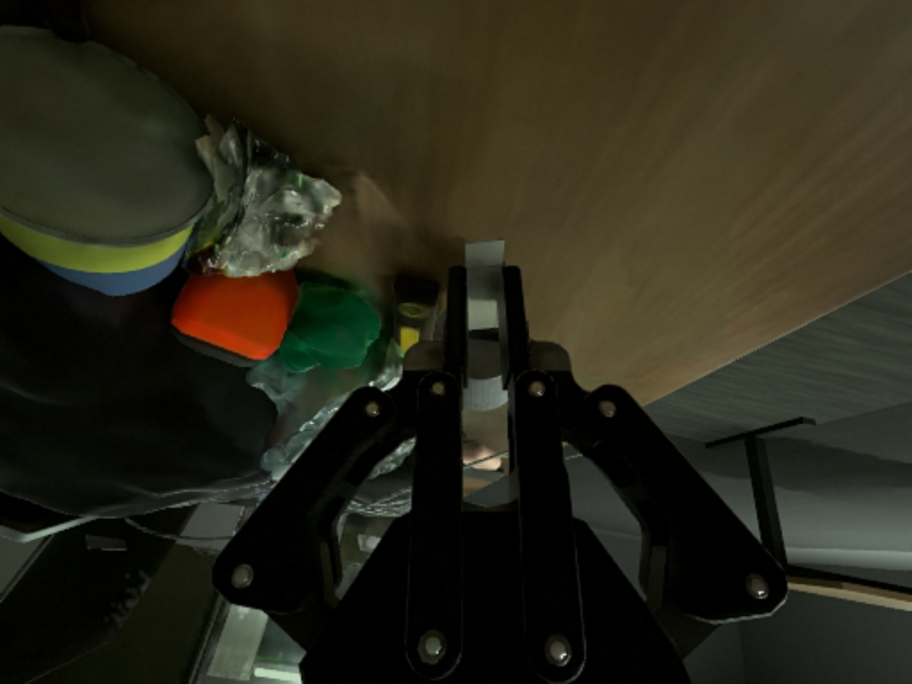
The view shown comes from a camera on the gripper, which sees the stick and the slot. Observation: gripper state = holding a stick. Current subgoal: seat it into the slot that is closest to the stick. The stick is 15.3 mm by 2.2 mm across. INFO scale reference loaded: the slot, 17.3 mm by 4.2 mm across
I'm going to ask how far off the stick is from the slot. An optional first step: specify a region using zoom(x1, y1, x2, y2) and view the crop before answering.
zoom(380, 210, 560, 390)
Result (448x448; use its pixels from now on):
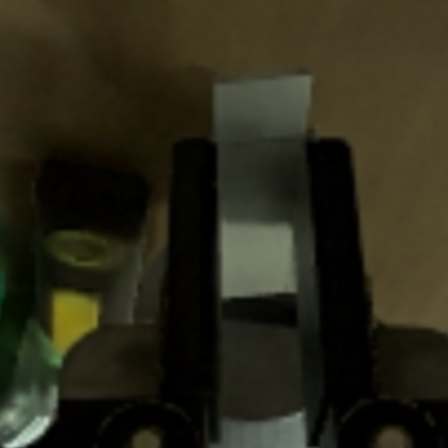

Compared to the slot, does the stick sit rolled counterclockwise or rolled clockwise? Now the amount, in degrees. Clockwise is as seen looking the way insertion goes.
14° counterclockwise

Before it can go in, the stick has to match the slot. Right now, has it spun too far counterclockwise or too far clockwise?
counterclockwise

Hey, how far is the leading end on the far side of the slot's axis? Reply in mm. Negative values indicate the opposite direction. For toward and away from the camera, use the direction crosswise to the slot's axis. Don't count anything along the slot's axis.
1.9

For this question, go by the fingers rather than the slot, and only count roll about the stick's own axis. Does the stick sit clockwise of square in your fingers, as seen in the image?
No

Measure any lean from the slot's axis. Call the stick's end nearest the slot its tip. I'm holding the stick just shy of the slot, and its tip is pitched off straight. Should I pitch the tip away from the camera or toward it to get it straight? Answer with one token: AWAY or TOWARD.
TOWARD

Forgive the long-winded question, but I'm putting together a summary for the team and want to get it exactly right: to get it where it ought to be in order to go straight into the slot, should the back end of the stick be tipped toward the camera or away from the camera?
Away

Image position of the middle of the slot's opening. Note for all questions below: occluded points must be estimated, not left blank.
x=252, y=311

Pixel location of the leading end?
x=251, y=291

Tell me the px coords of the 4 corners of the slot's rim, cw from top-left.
x=204, y=296, x=303, y=306, x=301, y=327, x=201, y=316

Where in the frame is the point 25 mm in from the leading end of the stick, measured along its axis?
x=255, y=212

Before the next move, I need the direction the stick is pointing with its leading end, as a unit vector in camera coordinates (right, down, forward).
[0.03, 0.44, 0.90]

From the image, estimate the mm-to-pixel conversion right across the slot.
5.8

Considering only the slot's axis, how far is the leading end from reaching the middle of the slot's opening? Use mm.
3.7 mm

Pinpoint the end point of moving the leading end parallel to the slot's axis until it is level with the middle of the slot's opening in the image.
x=251, y=302

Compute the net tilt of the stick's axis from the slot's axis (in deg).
2
